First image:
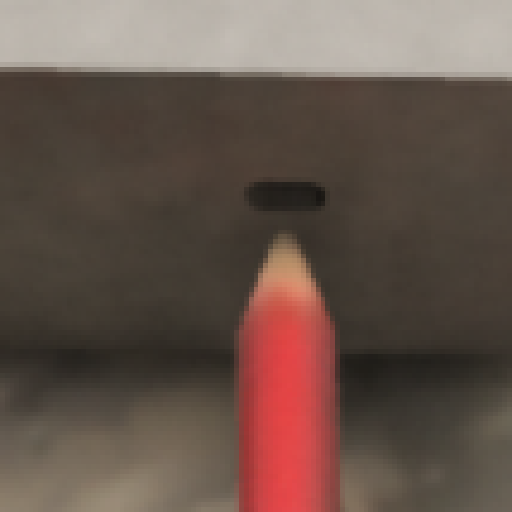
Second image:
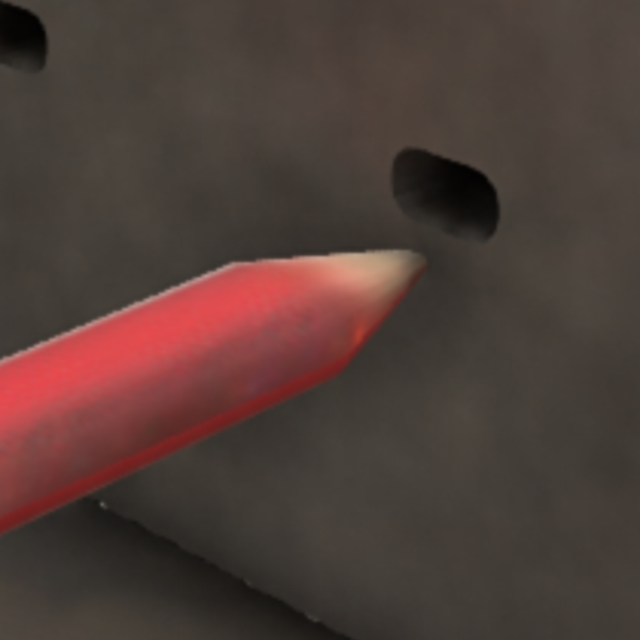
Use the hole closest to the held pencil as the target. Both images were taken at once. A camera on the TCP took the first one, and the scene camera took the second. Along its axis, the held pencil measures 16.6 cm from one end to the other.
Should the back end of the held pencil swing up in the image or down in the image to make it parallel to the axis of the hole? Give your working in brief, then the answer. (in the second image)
Leading end at (414, 260)
30 mm back along its center line: (133, 385)
If it were straight, that would be at (126, 366)
The difference has a component of 20.1 px down in the image
At about 14.56 px/mm, that's 20.1 / 14.56 = 1.4 mm
Its back end leans asin(1.4 / 30) = 3° that way, so its leading end points up in the image
Answer: Up
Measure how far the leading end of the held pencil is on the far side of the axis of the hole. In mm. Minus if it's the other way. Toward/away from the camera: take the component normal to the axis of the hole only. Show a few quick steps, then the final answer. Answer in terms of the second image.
The second image: leading end at (414, 260), hole at (444, 195)
The first image: leading end at (285, 236), hole at (285, 196)
Let g be the gap along the axis, d the offset away from the second image's camera, and s the offset downward in the second image
s ≈ 3.9 mm
In the second image it looks 3.8 mm out along the axis: 0.7 g + 0.72 d - 0.01 s = 3.8
In the first image it looks 0.0 mm across the axis (right is positive): -0.84 d + 0.55 s = 0.0
Solving: g = 2.9 mm, d = 2.6 mm
Answer: 2.6
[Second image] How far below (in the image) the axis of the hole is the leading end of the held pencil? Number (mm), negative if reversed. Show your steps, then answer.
Leading end at (414, 260), hole at (444, 195)
Gap along the axis ≈ 3.0 mm
Pushed straight in, it lands at (439, 250)
Its miss has a component of 50.8 px down in the image
Scale that way ≈ 13.16 px/mm
Offset = 50.8 / 13.16 = 3.9 mm
Answer: 3.9
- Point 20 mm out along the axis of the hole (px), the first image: (284, 326)
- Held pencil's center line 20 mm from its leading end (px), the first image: (287, 367)
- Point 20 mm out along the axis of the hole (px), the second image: (260, 259)
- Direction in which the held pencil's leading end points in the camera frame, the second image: [0.75, -0.21, 0.63]
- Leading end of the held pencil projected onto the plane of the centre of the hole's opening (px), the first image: (285, 218)
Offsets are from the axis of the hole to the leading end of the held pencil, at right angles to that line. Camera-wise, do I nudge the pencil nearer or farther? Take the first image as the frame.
nearer
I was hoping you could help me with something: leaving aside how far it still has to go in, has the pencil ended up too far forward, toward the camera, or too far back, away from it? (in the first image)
back
